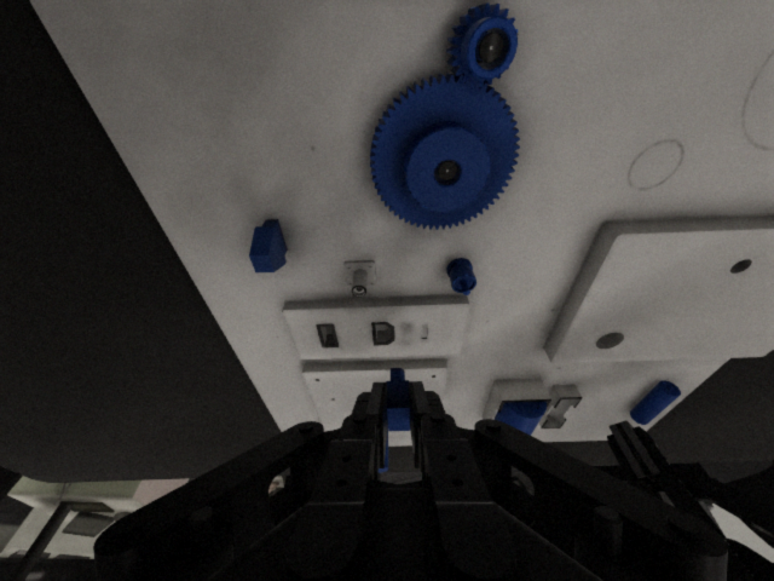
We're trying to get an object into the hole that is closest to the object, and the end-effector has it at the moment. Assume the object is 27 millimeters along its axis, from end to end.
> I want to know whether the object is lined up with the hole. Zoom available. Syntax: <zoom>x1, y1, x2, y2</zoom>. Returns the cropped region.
<zoom>310, 280, 460, 430</zoom>
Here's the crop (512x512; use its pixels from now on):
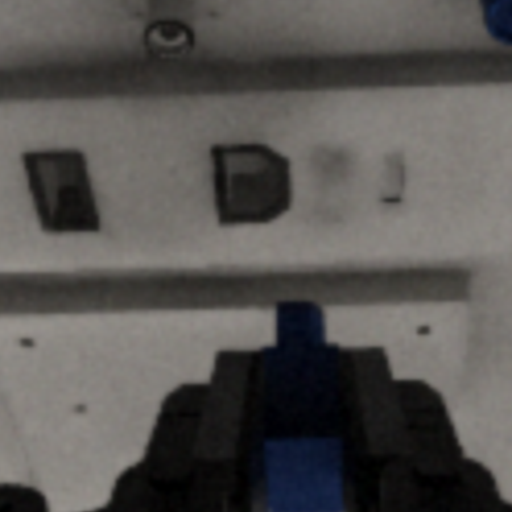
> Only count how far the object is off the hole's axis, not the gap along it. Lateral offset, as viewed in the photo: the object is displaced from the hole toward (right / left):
Right
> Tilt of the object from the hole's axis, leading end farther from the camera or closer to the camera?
farther
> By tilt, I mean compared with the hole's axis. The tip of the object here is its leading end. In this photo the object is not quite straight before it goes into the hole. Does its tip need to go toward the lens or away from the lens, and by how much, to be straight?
Toward the lens, 4°
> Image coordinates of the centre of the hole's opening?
(252, 186)
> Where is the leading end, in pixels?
(301, 333)
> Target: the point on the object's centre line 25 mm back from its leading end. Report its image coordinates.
(305, 469)
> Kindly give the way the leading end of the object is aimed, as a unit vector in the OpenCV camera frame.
[0.01, -0.59, 0.81]
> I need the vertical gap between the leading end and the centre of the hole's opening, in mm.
33.4 mm
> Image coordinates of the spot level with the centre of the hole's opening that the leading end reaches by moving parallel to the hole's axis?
(295, 184)
